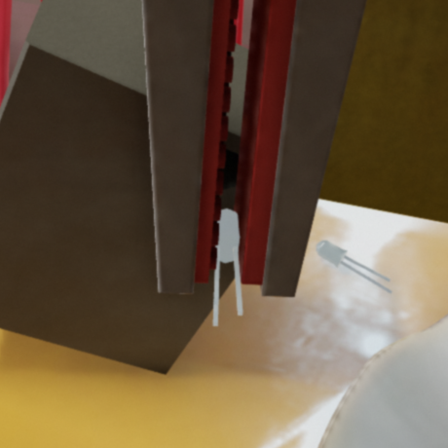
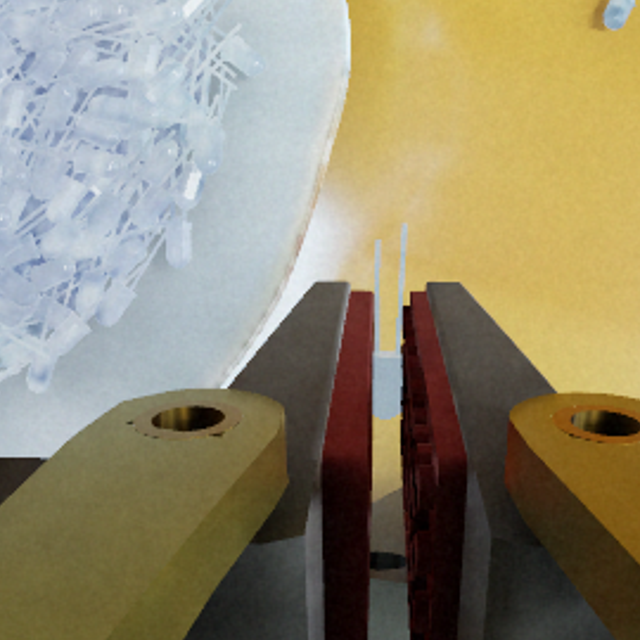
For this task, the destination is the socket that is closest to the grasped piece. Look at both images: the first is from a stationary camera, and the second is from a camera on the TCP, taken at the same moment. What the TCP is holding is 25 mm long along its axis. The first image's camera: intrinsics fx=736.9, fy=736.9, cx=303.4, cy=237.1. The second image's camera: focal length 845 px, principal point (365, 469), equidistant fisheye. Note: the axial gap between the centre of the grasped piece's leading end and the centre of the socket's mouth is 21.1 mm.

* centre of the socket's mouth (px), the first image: (223, 169)
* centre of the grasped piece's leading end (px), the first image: (226, 215)
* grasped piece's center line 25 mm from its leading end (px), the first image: (227, 322)
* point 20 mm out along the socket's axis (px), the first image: (224, 241)
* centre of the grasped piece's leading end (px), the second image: (384, 419)
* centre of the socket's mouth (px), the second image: (378, 560)
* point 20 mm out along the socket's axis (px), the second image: (381, 420)
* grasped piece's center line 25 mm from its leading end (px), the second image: (392, 225)
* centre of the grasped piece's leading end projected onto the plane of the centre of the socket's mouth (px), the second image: (380, 574)
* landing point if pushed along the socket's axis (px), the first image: (224, 140)
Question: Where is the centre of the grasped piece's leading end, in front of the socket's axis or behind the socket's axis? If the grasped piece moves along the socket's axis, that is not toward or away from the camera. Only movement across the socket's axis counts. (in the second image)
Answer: in front
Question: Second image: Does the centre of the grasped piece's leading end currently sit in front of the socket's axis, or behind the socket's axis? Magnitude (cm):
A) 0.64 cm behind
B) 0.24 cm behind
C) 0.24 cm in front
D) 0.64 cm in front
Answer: D
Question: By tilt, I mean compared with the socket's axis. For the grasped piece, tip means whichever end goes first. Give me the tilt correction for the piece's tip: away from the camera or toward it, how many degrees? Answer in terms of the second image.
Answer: Toward the camera, 5°
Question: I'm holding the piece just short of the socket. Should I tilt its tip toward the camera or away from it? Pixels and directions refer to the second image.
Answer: Toward the camera.
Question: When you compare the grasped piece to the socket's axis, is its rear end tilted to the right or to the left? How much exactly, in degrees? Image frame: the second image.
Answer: right, 1°
